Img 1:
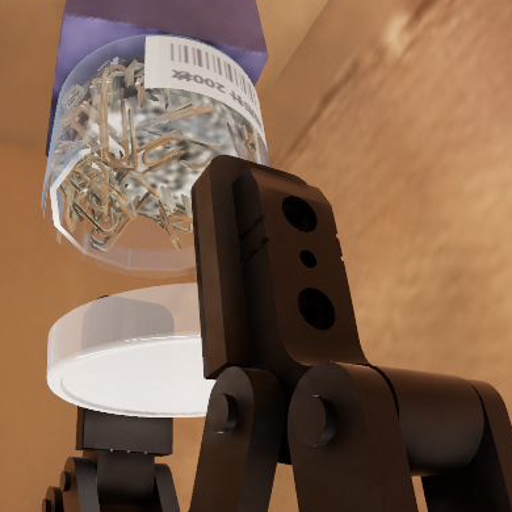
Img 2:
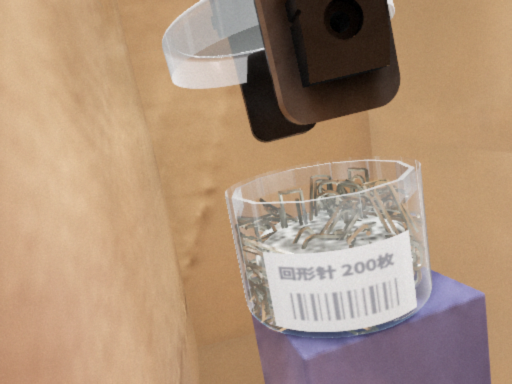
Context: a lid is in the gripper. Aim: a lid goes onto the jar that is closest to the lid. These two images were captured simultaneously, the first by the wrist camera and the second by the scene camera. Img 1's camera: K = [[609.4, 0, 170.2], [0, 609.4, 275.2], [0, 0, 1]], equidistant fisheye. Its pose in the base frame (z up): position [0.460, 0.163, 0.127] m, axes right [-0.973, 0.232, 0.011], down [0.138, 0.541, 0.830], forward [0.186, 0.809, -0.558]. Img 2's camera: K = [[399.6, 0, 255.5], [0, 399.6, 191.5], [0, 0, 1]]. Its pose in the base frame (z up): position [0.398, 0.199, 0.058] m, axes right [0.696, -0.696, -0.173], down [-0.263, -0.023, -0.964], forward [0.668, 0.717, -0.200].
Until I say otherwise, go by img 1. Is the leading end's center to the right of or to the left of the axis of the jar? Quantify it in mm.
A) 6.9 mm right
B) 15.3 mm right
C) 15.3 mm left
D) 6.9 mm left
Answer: A
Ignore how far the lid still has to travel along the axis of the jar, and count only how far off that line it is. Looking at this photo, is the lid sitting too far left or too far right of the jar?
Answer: It's sitting too far right.
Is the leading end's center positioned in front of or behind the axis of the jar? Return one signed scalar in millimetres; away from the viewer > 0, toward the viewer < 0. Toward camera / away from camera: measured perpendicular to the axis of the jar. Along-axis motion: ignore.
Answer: -0.4
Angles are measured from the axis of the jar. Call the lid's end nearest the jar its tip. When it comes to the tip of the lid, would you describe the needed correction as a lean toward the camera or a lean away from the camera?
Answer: Away
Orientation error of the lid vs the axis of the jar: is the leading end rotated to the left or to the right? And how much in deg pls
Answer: Left, 1.4 degrees
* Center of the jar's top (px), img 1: (158, 210)
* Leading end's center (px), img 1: (192, 343)
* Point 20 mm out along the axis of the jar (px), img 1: (158, 282)
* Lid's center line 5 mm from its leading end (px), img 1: (193, 367)
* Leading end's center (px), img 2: (280, 53)
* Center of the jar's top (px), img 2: (318, 178)
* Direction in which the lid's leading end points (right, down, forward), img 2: [0.27, 0.96, 0.09]
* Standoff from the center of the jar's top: 34.8 mm
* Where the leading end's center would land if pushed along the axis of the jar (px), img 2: (300, 184)
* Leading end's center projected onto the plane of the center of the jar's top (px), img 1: (187, 209)
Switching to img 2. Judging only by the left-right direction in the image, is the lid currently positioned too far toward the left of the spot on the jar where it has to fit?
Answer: Yes
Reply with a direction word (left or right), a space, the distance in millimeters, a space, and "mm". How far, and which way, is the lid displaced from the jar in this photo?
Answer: left 5.2 mm
